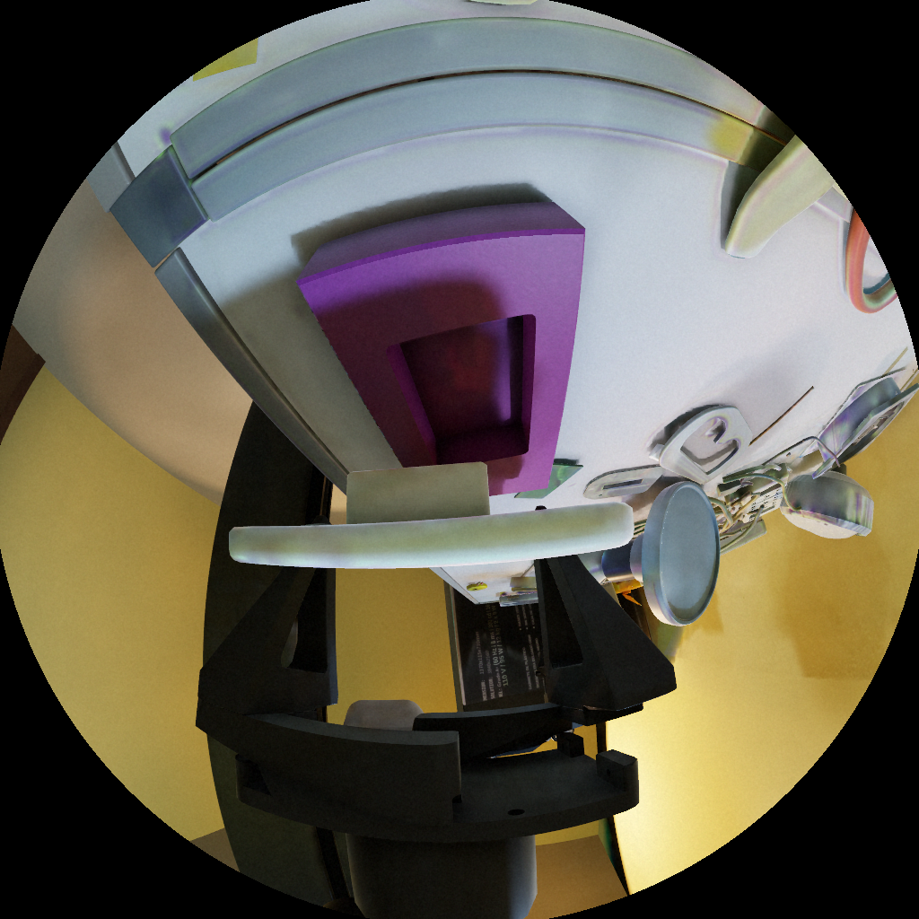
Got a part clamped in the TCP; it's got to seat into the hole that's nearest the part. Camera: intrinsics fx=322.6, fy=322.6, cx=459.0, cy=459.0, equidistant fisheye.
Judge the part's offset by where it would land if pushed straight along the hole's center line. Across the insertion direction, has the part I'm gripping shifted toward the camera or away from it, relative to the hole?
It has shifted away from the camera.
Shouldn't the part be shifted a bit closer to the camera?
Yes
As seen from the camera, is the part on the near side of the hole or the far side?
far
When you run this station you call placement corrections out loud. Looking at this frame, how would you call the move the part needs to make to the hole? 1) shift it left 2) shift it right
2
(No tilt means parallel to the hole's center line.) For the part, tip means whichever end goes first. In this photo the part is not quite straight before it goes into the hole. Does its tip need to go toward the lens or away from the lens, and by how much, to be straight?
Away from the lens, 12°
